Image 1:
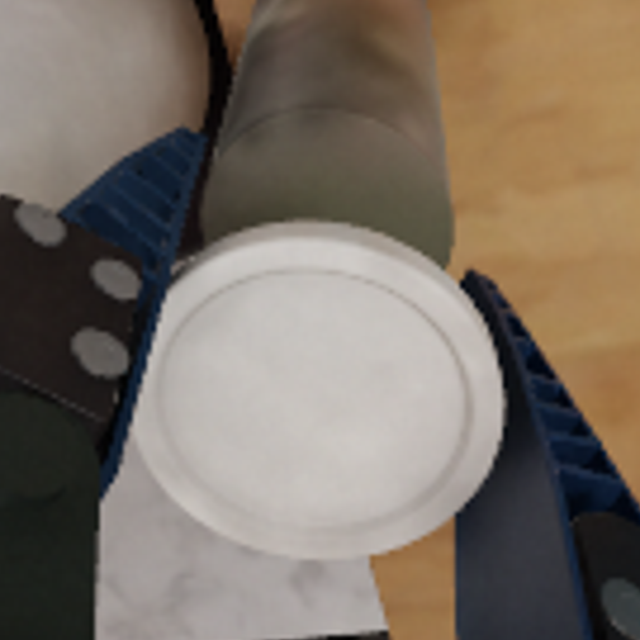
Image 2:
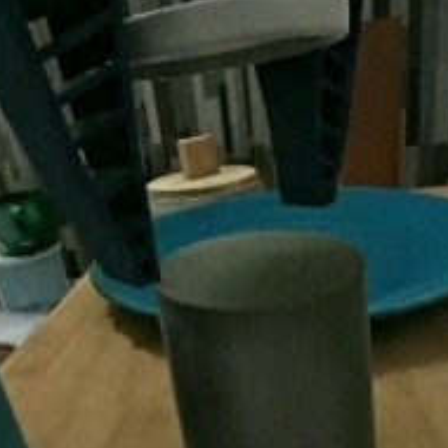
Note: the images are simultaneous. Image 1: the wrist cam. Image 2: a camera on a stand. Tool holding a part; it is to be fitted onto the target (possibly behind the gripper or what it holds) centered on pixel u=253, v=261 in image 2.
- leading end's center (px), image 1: (314, 377)
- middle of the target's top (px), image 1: (326, 227)
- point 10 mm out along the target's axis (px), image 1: (322, 269)
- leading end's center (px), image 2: (212, 62)
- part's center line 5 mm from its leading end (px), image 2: (208, 29)
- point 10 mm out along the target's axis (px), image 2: (248, 209)
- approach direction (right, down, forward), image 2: [0.15, 0.93, 0.33]
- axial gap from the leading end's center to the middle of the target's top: 35.0 mm
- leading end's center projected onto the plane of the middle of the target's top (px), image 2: (235, 260)
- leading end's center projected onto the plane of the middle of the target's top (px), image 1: (329, 206)

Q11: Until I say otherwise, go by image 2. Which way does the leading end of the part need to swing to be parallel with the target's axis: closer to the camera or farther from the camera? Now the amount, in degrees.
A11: 0.7 deg farther

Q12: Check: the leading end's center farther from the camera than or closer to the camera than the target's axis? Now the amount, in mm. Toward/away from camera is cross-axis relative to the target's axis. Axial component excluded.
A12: 1.5 mm farther

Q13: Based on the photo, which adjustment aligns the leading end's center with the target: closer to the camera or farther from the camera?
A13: closer

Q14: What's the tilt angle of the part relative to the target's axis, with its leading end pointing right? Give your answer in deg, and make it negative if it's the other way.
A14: -0.1

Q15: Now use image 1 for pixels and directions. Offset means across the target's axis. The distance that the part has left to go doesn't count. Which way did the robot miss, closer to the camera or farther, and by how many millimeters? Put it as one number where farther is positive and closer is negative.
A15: -3.6 mm
